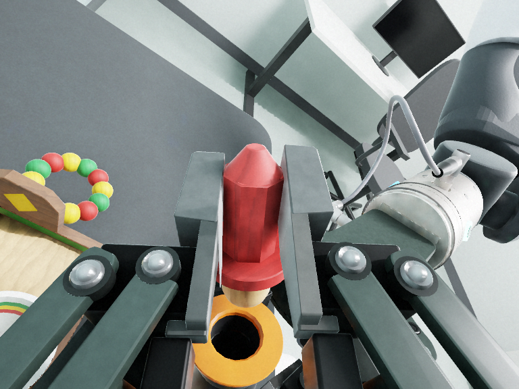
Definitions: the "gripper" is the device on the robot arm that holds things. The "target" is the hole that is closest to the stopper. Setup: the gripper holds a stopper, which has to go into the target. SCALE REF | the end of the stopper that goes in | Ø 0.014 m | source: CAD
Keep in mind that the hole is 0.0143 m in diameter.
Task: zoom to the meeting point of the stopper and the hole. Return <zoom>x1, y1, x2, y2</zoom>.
<zoom>70, 79, 380, 389</zoom>
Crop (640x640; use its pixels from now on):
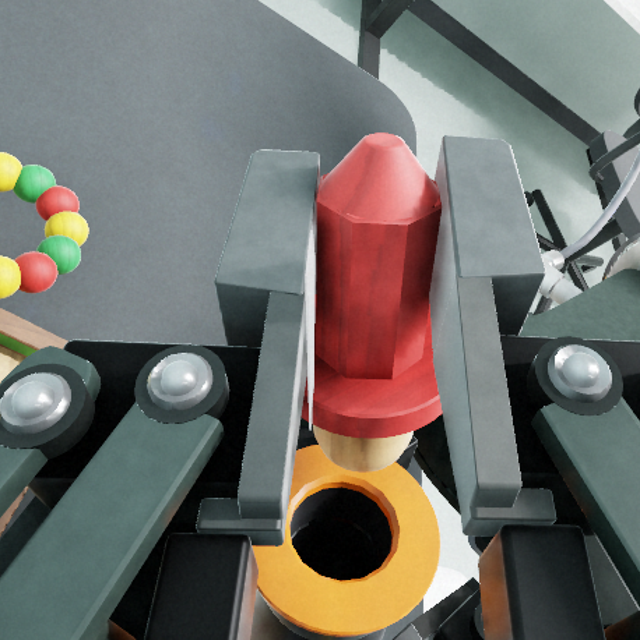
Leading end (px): [362, 435]
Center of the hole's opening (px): [343, 524]
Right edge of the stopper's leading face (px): [409, 444]
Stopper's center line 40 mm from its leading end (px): [380, 186]
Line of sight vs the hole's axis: 33.7°
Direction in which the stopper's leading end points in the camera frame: [-0.07, 0.84, 0.54]
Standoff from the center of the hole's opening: 9 mm
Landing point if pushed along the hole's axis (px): [352, 474]
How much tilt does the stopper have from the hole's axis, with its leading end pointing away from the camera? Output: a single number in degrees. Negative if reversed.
2.9
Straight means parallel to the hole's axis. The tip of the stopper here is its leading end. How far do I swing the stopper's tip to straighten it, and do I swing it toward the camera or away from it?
2.9°, toward the camera
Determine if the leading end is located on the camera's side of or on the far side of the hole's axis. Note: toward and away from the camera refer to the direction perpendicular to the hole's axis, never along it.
Far side
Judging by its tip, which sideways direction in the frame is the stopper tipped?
Right
